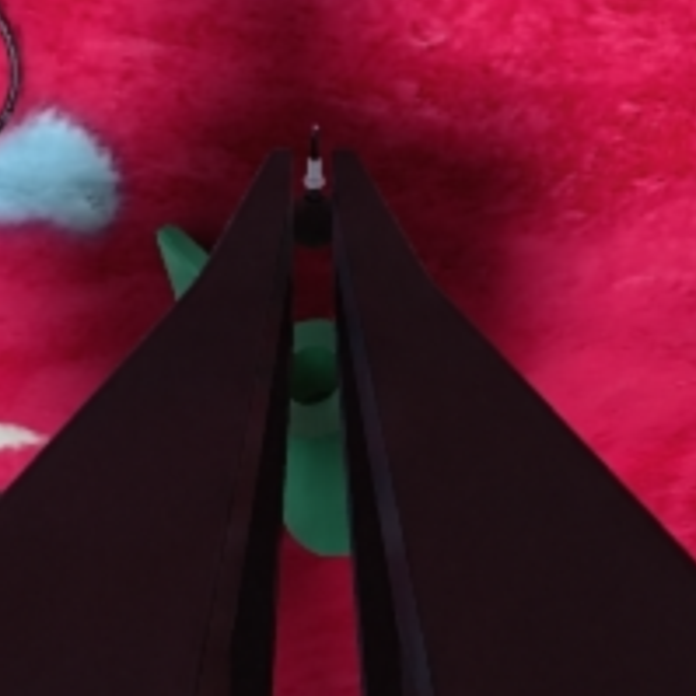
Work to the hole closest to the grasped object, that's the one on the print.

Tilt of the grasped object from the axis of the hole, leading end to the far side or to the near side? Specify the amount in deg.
near side, 13 degrees
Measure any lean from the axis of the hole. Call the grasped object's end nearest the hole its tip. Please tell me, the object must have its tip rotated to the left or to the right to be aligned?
To the right.
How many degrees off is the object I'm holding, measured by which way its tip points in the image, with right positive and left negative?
-12°
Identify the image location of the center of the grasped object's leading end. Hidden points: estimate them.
[312, 244]
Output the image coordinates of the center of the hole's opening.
[311, 374]
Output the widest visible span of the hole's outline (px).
63 px
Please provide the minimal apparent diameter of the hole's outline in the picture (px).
56 px
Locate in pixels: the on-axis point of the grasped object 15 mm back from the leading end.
[314, 145]
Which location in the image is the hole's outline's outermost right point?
[341, 366]
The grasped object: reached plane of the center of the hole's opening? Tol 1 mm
no
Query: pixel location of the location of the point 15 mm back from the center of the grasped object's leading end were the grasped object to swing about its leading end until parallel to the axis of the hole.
[295, 161]
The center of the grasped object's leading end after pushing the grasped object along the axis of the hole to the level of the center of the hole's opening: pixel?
[337, 367]
